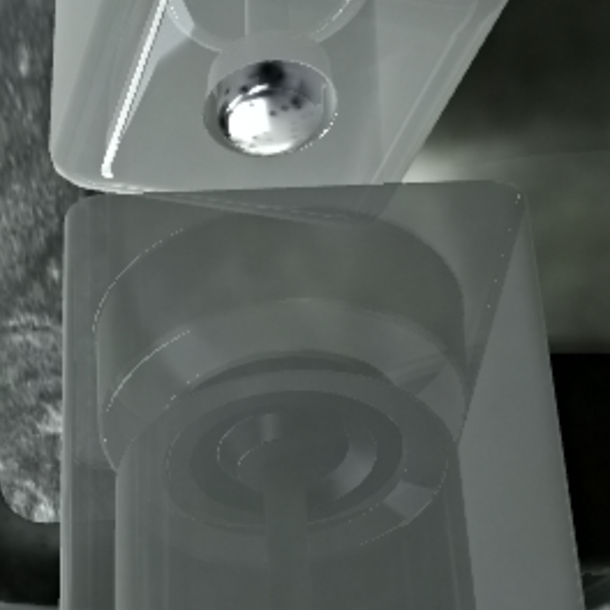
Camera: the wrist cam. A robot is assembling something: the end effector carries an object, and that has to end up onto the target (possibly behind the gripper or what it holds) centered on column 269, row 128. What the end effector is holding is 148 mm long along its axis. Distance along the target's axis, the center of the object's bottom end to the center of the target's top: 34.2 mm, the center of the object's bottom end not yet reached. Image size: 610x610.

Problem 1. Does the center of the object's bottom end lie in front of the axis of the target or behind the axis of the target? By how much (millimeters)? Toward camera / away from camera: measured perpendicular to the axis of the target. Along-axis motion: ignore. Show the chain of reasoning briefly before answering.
Leading end at (275, 336), target at (269, 128)
Gap along the axis ≈ 34.2 mm
Pushed straight on, it lands at (271, 102)
Its miss has a component of 26.3 px toward the viewer
Scale that way ≈ 5.91 px/mm
Offset = 26.3 / 5.91 = 4.5 mm
Final answer: 4.5 mm in front
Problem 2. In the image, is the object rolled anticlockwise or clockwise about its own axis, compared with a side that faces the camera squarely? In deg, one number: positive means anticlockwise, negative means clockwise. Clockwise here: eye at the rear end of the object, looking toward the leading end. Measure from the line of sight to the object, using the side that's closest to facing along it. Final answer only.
-7
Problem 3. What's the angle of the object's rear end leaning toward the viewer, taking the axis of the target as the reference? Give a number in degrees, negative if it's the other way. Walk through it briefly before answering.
Leading end at (275, 336)
30 mm back along its center line: (288, 556)
If it were straight, that would be at (279, 567)
The difference has a component of 9.2 px toward the viewer
At about 4.68 px/mm, that's 9.2 / 4.68 = 2.0 mm
Its rear end leans asin(2.0 / 30) = 4° that way, so its leading end points away from the viewer
Final answer: +4
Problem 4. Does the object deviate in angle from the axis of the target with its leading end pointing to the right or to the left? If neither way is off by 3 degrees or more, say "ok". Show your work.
Leading end at (275, 336)
30 mm back along its center line: (288, 556)
If it were straight, that would be at (279, 567)
The difference has a component of 8.5 px to the right
At about 9.59 px/mm, that's 8.5 / 9.59 = 0.9 mm
Its rear end leans asin(0.9 / 30) = 2° that way, so its leading end points to the left
Final answer: ok
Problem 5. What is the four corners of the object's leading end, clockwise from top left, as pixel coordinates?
(63, 191), (532, 172), (453, 457), (71, 466)
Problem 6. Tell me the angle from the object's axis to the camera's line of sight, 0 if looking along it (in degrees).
50
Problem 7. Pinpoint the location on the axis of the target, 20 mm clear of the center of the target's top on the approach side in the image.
(272, 260)
